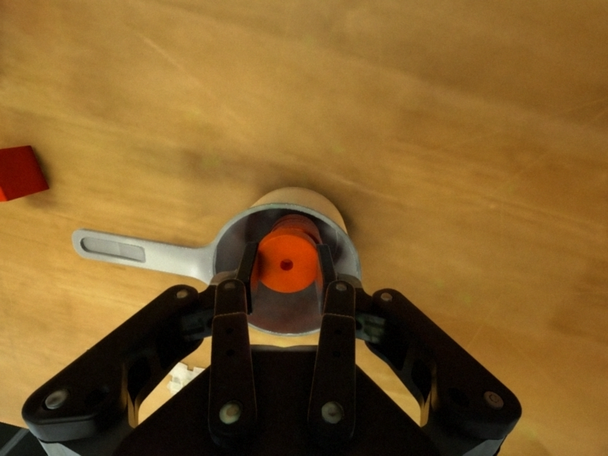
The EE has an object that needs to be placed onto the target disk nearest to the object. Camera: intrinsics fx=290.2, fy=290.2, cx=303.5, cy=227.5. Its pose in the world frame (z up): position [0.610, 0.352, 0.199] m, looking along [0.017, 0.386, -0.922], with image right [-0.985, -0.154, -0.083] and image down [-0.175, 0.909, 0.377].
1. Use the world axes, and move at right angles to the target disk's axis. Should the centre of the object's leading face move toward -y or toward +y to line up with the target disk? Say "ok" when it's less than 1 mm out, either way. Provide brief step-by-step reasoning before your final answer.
Move to the right ≈ 3.4 mm, along [-1.00, 0.09, 0.00]
Move away from the viewer ≈ 5.5 mm, along [0.09, 1.00, 0.00]
y: 3.4 × 0.09 + 5.5 × 1.0 = 5.8 mm
So: +y
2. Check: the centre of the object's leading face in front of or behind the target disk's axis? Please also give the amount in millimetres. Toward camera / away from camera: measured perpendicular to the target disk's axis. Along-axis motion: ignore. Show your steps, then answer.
Leading end at [287, 257], target disk at [294, 254]
Gap along the axis ≈ 15.0 mm
Pushed straight on, it lands at [290, 245]
Its miss has a component of 7.6 px toward the viewer
Scale that way ≈ 1.39 px/mm
Offset = 7.6 / 1.39 = 5.5 mm
So: 5.5 mm in front
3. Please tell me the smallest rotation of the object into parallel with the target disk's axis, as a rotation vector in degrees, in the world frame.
[-1, 7, 0]
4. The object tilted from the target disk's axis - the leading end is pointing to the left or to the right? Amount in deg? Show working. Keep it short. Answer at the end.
Leading end at [287, 257]
10 mm back along its center line: [287, 265]
If it were straight, that would be at [285, 265]
The difference has a component of 2.0 px to the right
At about 1.8 px/mm, that's 2.0 / 1.8 = 1.1 mm
Its rear end leans asin(1.1 / 10) = 6° that way, so its leading end points to the left
So: 6 deg left
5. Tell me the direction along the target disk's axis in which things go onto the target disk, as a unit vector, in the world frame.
[0.00, 0.00, -1.00]
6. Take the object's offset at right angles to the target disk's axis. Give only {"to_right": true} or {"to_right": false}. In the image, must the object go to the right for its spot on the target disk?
{"to_right": true}
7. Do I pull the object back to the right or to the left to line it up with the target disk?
right
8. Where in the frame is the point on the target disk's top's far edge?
[287, 278]
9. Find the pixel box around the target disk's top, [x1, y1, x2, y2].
[265, 228, 322, 279]
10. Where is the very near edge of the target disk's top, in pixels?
[300, 229]
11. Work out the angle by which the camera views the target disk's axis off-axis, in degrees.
28
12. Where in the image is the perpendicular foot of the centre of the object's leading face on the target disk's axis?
[291, 266]
